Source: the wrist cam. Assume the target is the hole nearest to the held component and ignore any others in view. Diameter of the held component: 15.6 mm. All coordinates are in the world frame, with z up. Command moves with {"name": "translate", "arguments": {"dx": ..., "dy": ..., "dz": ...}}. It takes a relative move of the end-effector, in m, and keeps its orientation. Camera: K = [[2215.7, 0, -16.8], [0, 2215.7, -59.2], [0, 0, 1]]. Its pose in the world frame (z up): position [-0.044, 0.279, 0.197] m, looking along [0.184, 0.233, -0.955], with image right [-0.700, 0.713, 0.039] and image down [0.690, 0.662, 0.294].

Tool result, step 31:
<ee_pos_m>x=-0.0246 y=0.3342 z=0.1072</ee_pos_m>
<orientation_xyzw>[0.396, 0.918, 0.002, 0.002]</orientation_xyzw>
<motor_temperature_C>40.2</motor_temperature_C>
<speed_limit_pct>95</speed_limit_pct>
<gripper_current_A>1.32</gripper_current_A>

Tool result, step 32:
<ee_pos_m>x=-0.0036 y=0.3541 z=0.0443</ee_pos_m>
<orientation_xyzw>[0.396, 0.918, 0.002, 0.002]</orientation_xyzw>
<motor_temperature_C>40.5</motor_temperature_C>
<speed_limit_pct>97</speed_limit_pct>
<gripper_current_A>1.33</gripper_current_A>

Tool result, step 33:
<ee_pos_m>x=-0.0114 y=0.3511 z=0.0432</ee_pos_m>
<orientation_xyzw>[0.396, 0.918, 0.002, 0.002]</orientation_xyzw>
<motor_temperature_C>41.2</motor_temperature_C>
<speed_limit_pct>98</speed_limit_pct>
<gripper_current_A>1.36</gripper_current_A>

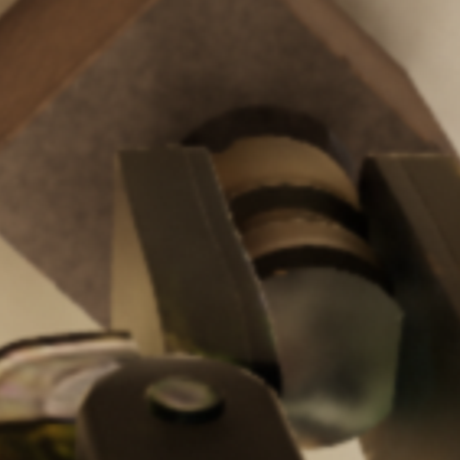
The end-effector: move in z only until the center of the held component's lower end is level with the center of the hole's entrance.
{"name": "translate", "arguments": {"dx": 0.0000, "dy": 0.0000, "dz": -0.0076}}
